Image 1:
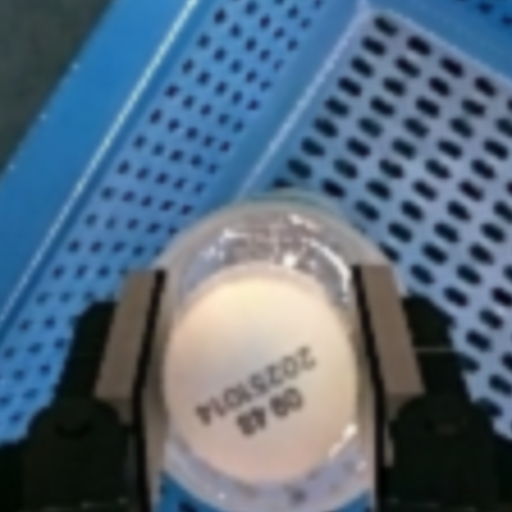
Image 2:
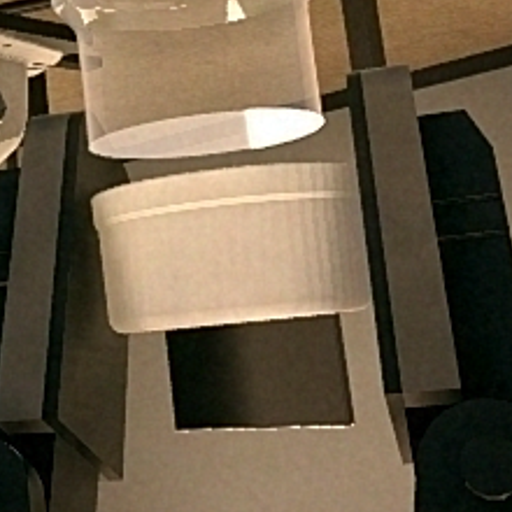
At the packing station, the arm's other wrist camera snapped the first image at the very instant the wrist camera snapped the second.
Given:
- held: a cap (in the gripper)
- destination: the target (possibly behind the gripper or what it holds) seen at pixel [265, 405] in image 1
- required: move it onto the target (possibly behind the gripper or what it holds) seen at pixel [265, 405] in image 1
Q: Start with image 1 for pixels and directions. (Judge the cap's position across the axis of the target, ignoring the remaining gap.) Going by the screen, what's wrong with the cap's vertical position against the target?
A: It's high
